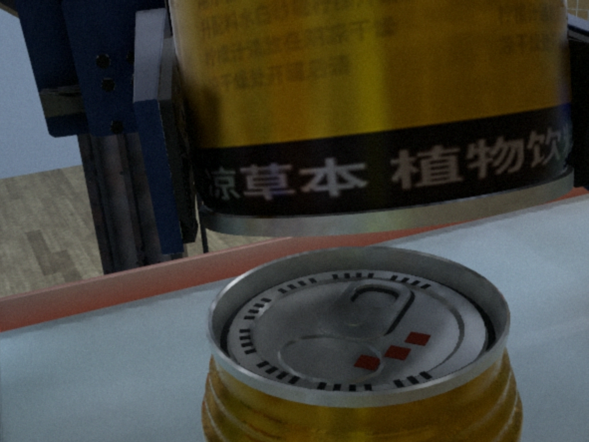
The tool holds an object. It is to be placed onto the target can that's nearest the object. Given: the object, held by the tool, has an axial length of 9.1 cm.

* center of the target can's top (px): (353, 305)
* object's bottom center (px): (379, 199)
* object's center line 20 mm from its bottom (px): (368, 88)
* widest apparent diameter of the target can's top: 306 px
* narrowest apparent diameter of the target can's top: 149 px
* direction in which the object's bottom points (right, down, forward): [0.12, 0.98, 0.17]
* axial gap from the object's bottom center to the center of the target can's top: 22 mm
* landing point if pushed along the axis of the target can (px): (382, 308)
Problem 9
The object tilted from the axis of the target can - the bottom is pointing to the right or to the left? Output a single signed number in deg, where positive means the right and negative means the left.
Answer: 3.9
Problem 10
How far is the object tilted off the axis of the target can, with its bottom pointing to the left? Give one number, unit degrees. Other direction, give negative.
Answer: -3.9
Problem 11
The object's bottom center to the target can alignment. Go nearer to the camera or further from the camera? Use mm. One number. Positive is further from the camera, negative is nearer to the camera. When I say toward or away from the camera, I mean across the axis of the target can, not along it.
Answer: 1
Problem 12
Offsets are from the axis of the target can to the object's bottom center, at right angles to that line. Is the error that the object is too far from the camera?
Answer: No
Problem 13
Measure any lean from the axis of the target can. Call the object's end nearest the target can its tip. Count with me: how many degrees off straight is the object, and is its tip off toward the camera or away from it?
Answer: 12.5 degrees, toward the camera.
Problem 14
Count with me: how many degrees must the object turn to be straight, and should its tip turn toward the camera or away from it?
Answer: 12.5 degrees, away from the camera.
